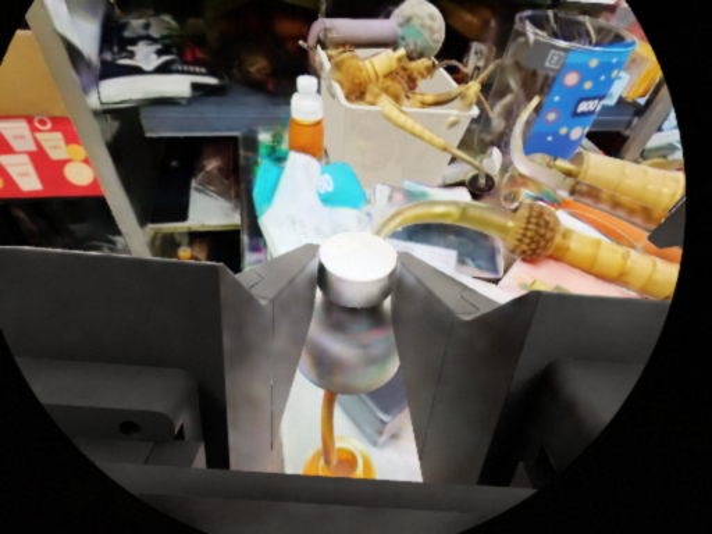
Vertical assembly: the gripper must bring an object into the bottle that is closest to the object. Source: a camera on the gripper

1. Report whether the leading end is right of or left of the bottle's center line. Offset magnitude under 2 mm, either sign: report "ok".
Left
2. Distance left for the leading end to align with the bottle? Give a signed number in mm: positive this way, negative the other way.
-6
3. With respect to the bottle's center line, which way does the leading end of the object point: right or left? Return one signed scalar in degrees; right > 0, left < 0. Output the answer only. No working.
1.4
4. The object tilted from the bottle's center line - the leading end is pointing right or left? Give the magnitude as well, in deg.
Right, 1.4°
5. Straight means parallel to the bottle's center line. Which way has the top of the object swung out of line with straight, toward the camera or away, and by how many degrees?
Away from the camera, 6.8°
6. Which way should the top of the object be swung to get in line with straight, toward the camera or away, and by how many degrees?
Toward the camera, 6.8°
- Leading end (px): [329, 461]
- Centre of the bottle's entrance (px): [342, 462]
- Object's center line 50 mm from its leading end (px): [336, 405]
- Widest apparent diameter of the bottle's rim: 31 px
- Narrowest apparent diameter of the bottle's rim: 29 px
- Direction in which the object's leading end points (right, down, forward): [-0.09, 0.77, 0.64]
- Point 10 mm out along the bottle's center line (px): [344, 455]
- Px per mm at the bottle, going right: 2.0
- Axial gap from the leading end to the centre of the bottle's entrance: 5 mm
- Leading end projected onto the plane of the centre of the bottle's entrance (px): [329, 464]
